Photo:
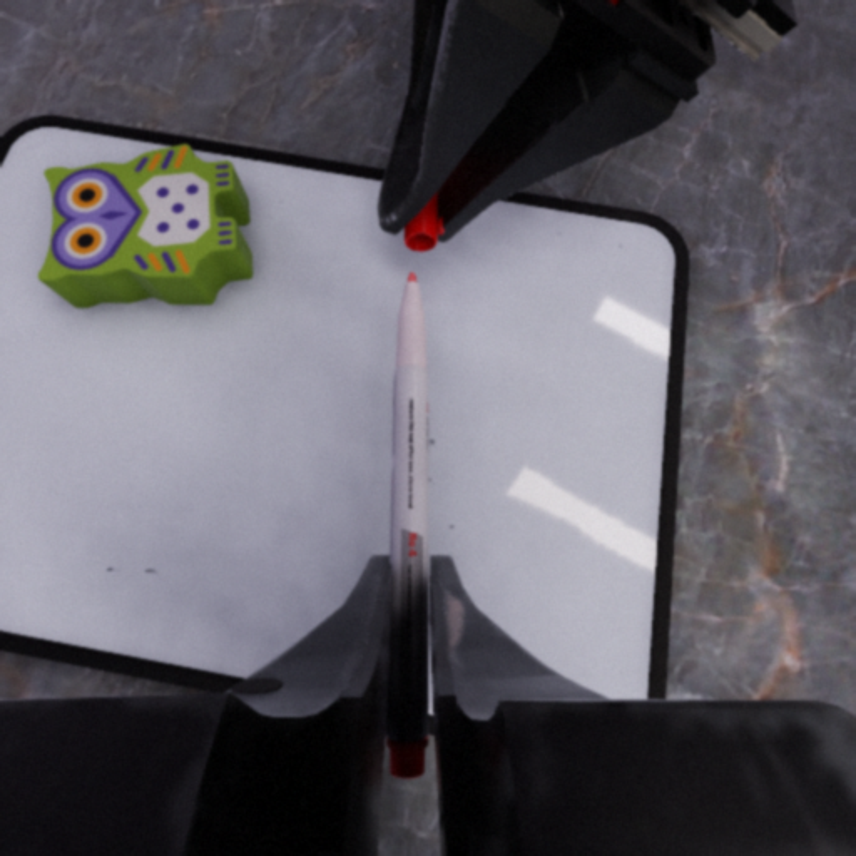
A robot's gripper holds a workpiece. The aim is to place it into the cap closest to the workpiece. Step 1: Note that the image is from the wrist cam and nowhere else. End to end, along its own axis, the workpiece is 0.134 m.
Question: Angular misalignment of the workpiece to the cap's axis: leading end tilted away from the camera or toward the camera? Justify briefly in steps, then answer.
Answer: If it were straight, the workpiece would be seen about 59° from end-on
It's seen about 57° from end-on
Its rear end leans 59 - 57 = 2° toward the camera, so its leading end points away from the camera
Final answer: Away
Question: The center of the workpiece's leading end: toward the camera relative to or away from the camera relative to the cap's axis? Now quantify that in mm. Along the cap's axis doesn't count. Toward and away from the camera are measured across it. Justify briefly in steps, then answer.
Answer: Leading end at [412, 272], cap at [420, 242]
Gap along the axis ≈ 13.0 mm
Pushed straight in, it lands at [412, 235]
Its miss has a component of 6.9 px toward the camera
Scale that way ≈ 1.88 px/mm
Offset = 6.9 / 1.88 = 3.7 mm
Final answer: Toward, 3.7 mm
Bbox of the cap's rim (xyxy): [406, 234, 434, 250]
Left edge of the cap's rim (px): [406, 242]
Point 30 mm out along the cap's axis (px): [421, 329]
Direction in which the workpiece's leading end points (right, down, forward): [0.00, -0.96, 0.29]
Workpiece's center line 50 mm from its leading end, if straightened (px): [412, 431]
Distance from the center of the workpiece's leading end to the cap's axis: 4.5 mm
